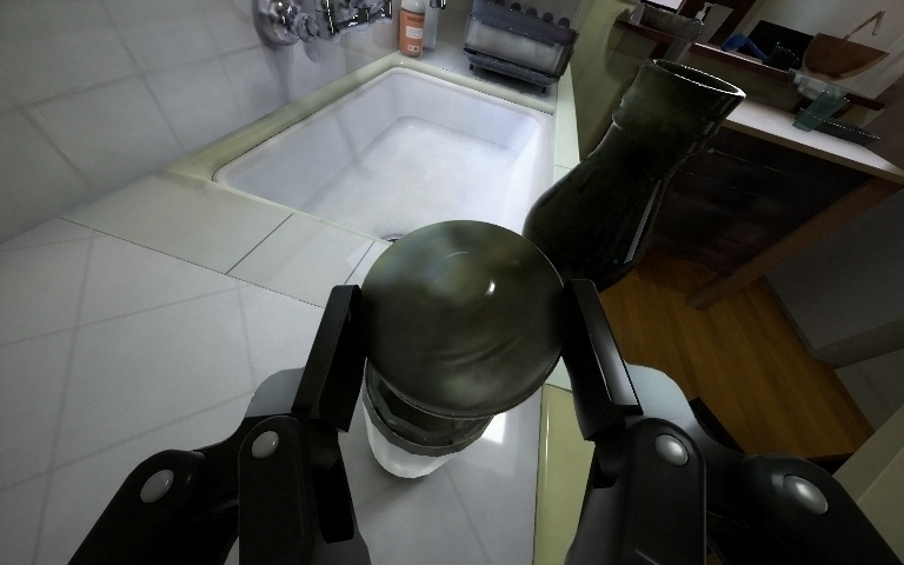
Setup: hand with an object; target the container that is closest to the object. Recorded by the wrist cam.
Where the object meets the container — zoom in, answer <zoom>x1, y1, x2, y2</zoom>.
<zoom>270, 120, 610, 460</zoom>
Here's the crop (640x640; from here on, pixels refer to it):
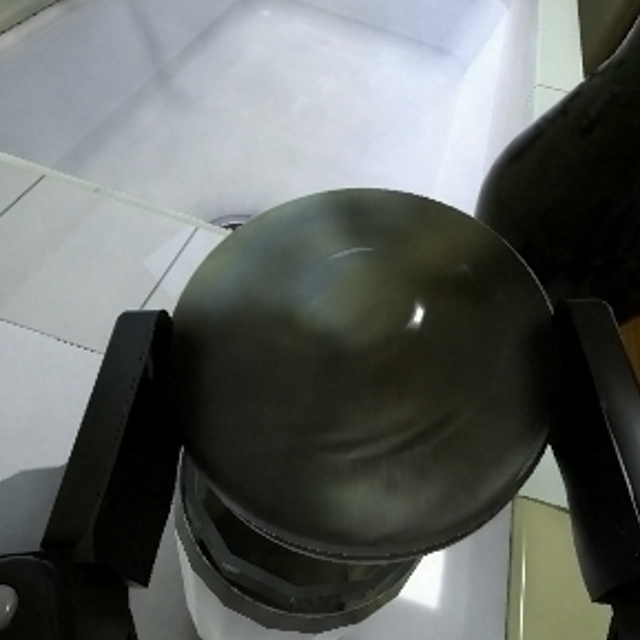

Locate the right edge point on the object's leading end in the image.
(547,423)

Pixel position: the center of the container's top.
(319,451)

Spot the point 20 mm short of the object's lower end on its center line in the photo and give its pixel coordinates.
(359,306)

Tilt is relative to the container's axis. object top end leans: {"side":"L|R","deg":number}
{"side":"L","deg":11}

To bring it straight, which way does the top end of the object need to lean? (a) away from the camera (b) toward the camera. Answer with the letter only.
a

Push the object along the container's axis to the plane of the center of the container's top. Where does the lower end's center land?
(329,441)

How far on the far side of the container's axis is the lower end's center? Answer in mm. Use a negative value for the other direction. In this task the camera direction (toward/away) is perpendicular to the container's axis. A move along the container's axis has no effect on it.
+3.3

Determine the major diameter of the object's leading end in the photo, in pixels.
367 px

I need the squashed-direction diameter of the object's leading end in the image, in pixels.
336 px
